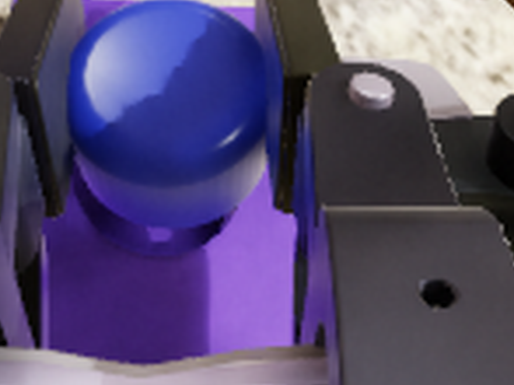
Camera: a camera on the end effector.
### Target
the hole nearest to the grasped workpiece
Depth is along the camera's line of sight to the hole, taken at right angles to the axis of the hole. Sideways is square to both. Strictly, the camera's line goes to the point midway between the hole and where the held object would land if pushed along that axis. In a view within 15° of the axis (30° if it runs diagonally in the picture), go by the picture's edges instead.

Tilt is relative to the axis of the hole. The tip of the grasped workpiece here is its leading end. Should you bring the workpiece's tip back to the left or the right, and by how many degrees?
The left, 14°
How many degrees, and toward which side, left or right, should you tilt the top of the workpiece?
14 degrees, right
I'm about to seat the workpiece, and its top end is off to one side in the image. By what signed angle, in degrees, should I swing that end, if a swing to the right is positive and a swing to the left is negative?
14°
